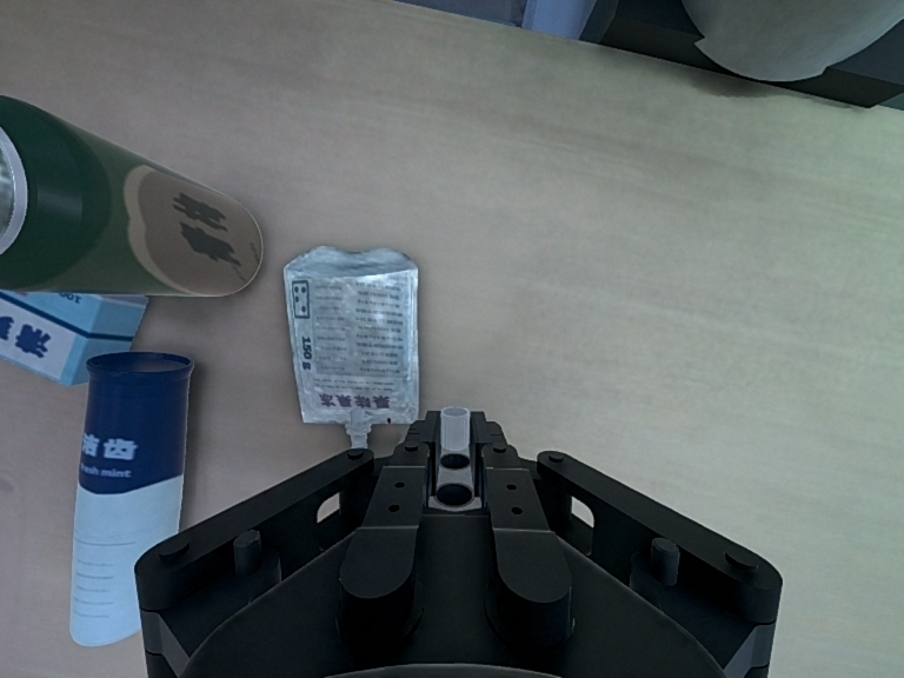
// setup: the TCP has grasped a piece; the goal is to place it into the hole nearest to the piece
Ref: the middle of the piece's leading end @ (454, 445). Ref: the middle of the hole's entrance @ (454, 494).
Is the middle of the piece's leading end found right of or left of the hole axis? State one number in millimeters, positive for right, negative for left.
0.1
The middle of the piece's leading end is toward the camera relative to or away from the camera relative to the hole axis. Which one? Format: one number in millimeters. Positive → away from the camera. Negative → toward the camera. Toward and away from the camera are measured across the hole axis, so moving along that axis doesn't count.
3.7
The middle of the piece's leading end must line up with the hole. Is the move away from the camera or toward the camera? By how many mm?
3.7 mm toward
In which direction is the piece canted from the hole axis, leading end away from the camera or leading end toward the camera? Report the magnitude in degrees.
0 deg
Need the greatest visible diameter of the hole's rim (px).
37
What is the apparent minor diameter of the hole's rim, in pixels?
22
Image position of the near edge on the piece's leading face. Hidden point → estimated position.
(454, 452)
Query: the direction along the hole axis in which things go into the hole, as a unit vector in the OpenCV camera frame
[-0.01, 0.99, 0.12]
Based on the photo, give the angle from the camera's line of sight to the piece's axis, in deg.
64
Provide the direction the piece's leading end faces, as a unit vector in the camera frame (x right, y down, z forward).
[-0.01, 0.99, 0.12]
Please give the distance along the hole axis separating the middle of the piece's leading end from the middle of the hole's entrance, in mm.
22.9
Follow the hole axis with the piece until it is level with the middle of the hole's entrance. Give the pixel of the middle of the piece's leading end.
(454, 489)
